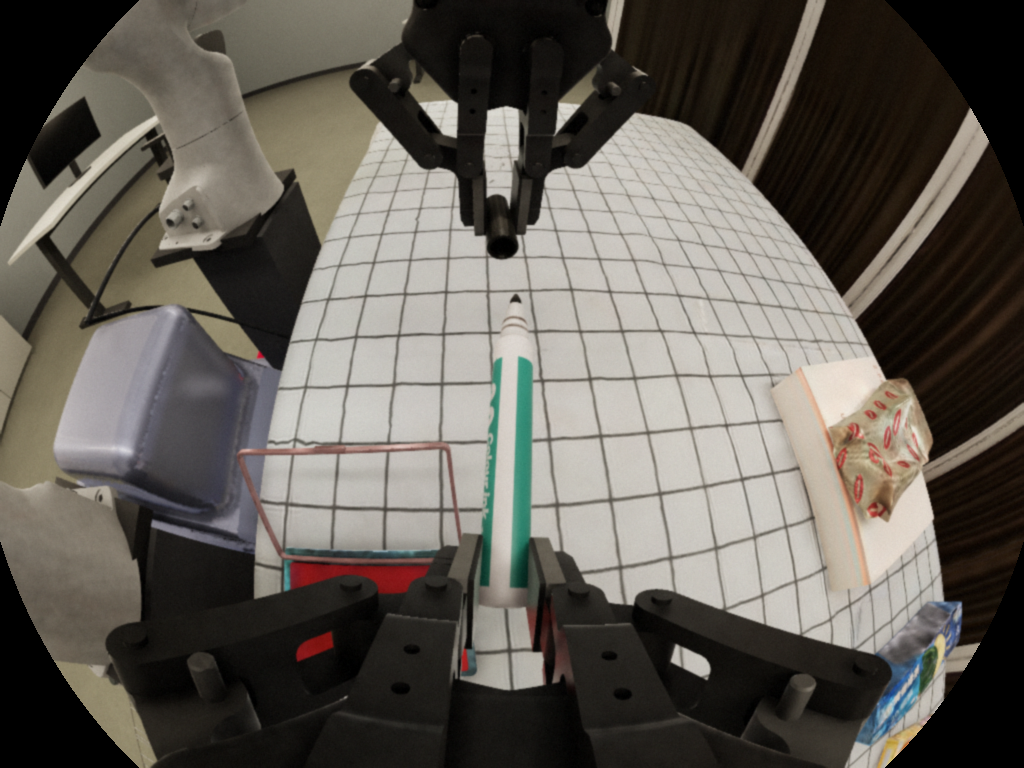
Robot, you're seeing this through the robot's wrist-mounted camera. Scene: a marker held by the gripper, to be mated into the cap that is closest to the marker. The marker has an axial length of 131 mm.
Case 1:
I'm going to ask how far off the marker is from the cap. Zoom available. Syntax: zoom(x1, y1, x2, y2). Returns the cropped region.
zoom(460, 200, 620, 360)
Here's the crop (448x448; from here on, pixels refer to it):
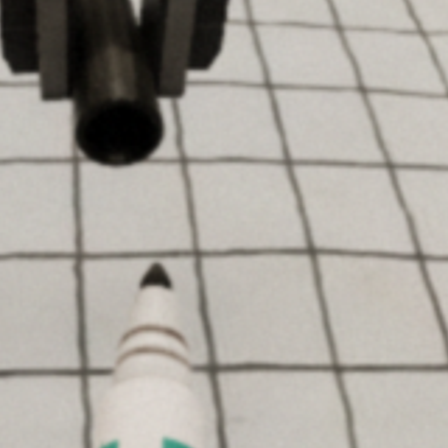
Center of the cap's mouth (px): [120, 135]
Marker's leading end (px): [157, 264]
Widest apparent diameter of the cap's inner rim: 72 px
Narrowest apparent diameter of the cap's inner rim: 55 px
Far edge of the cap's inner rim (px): [124, 161]
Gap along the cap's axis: 25.9 mm
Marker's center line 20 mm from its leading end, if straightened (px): [172, 356]
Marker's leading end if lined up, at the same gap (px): [135, 233]
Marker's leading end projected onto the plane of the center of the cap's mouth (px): [140, 165]

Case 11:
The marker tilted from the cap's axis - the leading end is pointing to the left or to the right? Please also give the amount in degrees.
8 degrees right

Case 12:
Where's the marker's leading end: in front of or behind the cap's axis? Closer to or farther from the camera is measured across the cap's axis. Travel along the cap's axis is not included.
Behind
